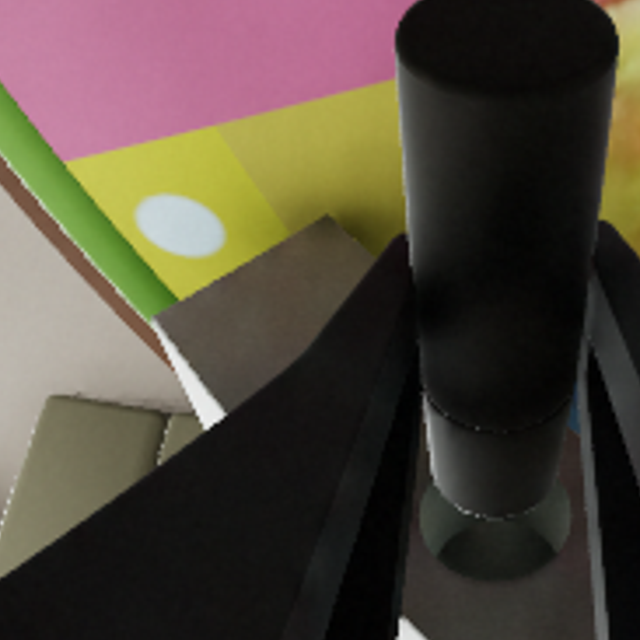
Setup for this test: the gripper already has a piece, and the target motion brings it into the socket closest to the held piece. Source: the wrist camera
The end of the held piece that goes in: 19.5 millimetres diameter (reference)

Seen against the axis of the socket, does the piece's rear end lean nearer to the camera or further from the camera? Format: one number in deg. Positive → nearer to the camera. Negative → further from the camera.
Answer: -5

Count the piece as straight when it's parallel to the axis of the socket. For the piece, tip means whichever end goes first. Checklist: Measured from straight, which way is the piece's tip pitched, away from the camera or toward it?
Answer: The tip is pitched 5° toward the camera.

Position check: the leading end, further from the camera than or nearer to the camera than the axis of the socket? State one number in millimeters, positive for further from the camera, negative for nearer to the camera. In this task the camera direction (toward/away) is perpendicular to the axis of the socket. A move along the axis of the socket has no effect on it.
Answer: +0.3
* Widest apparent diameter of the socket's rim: 152 px
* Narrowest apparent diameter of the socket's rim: 131 px
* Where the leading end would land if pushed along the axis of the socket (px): [496, 512]
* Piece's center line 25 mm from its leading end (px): [498, 366]
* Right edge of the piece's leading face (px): [558, 465]
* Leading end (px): [495, 467]
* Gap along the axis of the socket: 17.2 mm
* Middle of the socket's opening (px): [495, 514]
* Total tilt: 6°
